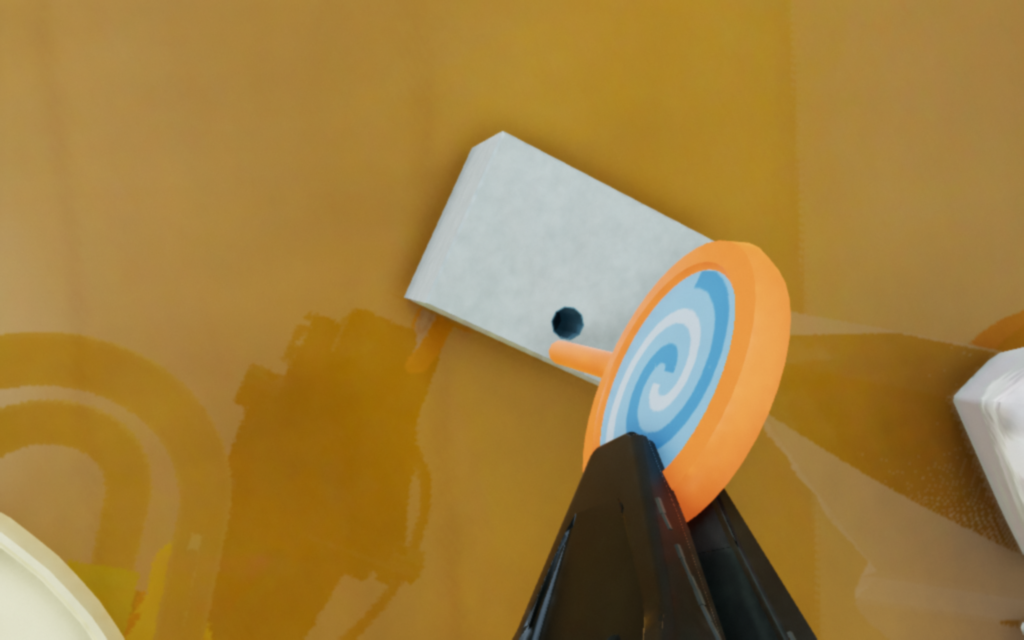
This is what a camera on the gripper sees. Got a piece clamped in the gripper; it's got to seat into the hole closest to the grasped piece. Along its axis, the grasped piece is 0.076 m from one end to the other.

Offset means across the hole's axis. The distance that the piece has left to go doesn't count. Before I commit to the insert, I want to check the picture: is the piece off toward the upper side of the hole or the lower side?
It's off toward the lower side in the picture.

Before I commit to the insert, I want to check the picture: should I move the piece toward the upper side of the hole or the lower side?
Move it toward the upper side in the picture.

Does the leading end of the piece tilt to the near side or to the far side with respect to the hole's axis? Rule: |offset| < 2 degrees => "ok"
ok

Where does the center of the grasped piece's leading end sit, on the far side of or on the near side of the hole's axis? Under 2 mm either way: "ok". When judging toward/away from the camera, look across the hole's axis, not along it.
near side

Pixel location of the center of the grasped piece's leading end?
[558, 351]

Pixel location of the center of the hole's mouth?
[567, 323]

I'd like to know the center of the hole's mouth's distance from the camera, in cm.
19.1 cm

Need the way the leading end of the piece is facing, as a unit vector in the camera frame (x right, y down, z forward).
[-0.25, -0.05, 0.97]

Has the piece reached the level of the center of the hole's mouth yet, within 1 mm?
no

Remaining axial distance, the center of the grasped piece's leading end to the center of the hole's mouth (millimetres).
9.8 mm

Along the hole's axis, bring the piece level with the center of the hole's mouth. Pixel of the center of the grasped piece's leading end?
[543, 347]

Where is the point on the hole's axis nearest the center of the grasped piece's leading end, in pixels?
[583, 326]
